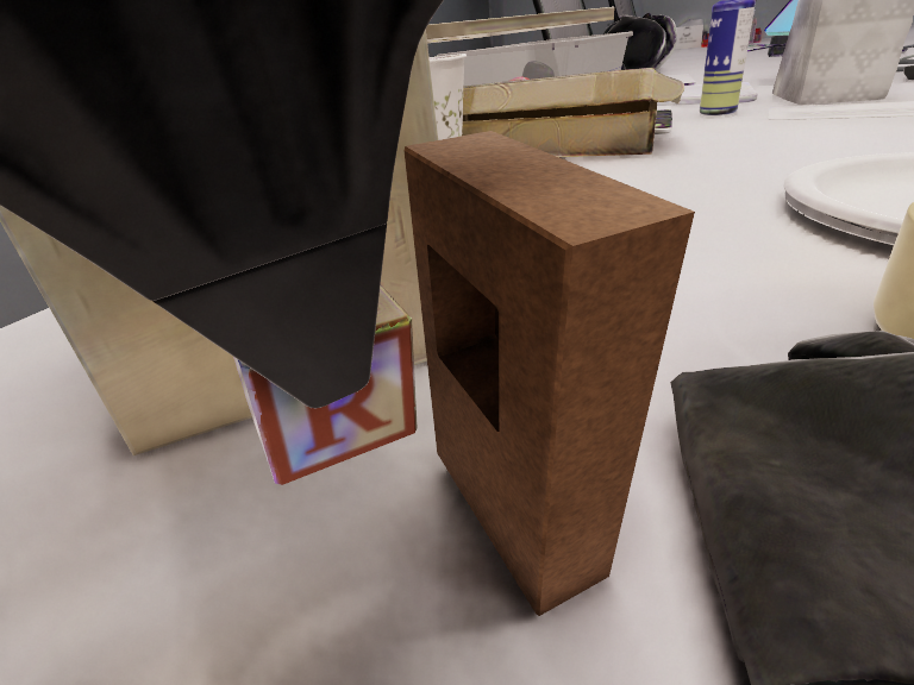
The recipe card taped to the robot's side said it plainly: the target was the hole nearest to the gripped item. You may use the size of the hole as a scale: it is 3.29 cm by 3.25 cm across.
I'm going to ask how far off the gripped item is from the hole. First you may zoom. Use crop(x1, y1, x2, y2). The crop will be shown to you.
crop(210, 100, 570, 460)
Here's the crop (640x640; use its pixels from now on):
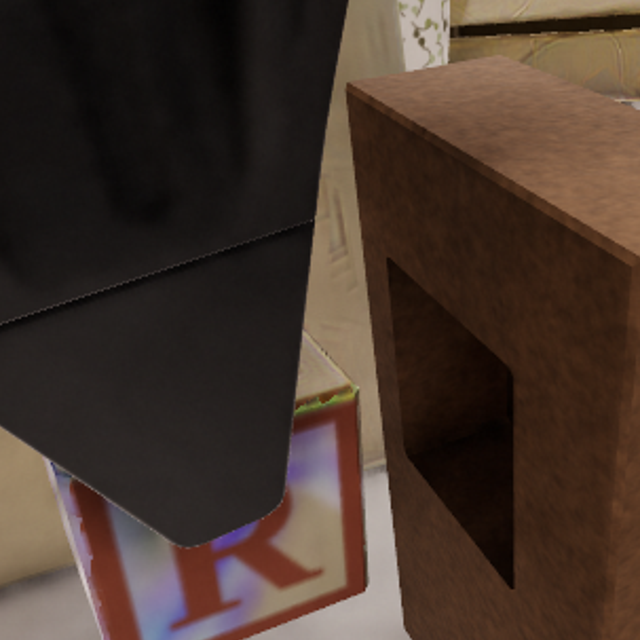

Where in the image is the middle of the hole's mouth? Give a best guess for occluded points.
[448, 420]

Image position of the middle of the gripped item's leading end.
[316, 431]

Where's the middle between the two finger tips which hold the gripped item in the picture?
[166, 433]

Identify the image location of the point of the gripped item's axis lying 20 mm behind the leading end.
[152, 480]

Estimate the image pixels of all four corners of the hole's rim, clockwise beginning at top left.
[385, 254], [513, 370], [514, 593], [404, 453]

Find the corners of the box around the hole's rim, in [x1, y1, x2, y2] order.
[385, 254, 514, 593]

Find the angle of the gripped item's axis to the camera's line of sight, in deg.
73.3

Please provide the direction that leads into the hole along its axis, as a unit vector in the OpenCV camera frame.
[0.90, -0.30, 0.33]

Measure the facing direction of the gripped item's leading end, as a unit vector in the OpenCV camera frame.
[0.87, -0.27, 0.41]

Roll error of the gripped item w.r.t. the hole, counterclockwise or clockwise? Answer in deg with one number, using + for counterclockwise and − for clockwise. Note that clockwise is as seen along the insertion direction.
-0.5

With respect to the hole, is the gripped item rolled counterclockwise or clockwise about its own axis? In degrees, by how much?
0.5° clockwise

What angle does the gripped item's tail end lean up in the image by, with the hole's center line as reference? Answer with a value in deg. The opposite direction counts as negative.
0.8

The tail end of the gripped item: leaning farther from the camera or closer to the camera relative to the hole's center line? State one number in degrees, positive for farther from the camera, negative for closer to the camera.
-4.9

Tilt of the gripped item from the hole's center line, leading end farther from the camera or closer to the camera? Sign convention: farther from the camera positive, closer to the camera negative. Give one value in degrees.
4.9

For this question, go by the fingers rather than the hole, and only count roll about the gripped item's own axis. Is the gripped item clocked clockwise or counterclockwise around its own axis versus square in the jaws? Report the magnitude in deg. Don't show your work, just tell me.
0.1° counterclockwise

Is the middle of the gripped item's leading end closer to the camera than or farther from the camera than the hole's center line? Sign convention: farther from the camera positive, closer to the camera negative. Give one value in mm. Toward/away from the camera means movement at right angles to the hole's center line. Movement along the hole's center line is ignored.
2.1

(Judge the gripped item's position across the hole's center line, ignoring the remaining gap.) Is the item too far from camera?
Yes
